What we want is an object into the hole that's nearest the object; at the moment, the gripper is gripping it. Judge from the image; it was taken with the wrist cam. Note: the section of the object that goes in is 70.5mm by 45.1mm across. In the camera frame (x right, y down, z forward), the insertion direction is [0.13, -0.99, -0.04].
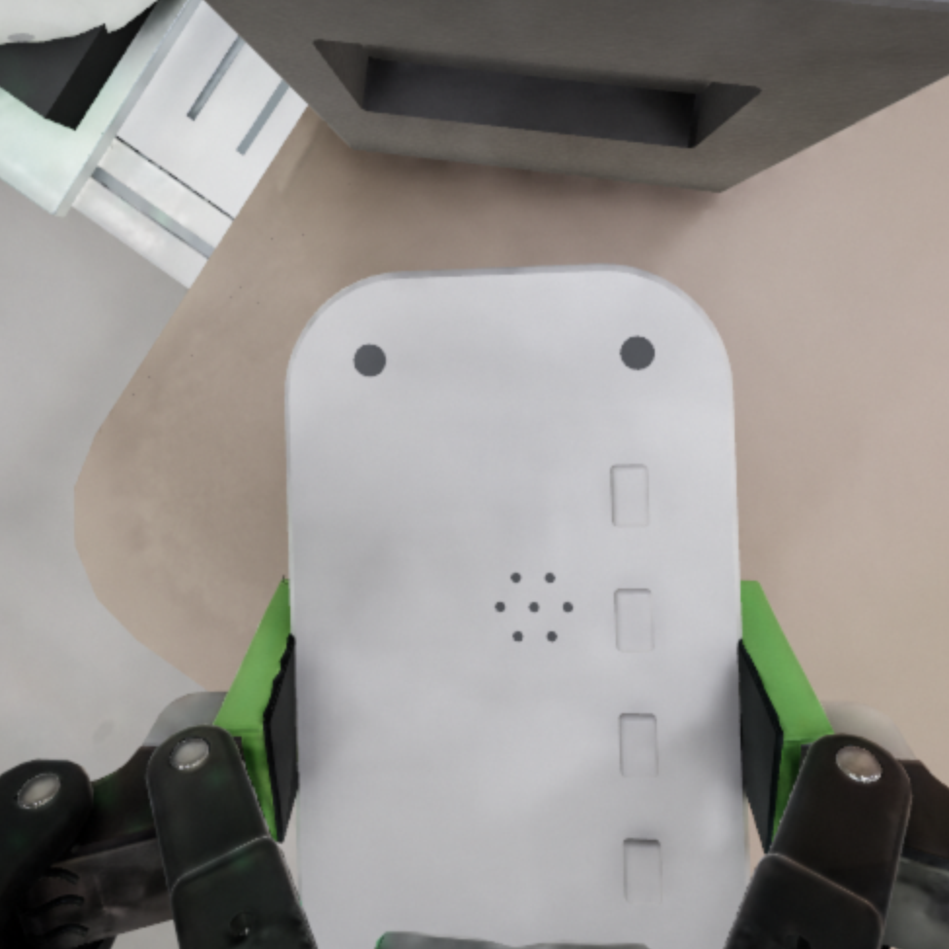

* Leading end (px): (501, 276)
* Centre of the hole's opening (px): (528, 101)
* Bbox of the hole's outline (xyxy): [308, 38, 766, 148]
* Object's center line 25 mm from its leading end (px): (505, 405)
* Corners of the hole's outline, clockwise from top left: (308, 38), (766, 87), (692, 148), (363, 111)
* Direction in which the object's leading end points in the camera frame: [-0.03, -1.00, 0.02]
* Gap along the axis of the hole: 33.0 mm
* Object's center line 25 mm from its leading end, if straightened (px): (484, 403)
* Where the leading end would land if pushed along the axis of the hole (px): (524, 106)
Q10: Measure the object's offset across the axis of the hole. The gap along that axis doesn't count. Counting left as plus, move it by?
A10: -0.6 mm
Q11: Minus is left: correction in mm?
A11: 0.6 mm
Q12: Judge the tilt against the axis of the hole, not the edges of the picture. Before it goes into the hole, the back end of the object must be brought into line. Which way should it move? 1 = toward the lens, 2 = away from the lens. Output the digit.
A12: 2
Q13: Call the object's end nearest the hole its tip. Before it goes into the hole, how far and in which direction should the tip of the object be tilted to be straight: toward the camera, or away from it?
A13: 3° toward the camera
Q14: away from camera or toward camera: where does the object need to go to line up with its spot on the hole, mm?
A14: toward camera, 4.1 mm
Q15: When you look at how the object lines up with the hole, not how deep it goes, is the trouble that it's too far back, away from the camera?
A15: Yes
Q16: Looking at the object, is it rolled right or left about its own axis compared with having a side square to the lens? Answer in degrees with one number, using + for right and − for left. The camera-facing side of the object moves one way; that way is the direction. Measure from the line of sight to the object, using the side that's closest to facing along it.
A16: -1
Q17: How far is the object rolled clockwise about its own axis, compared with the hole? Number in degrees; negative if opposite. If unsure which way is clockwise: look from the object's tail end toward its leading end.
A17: -1
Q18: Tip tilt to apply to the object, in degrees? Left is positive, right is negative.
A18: -9°
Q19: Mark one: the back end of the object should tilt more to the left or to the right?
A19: left
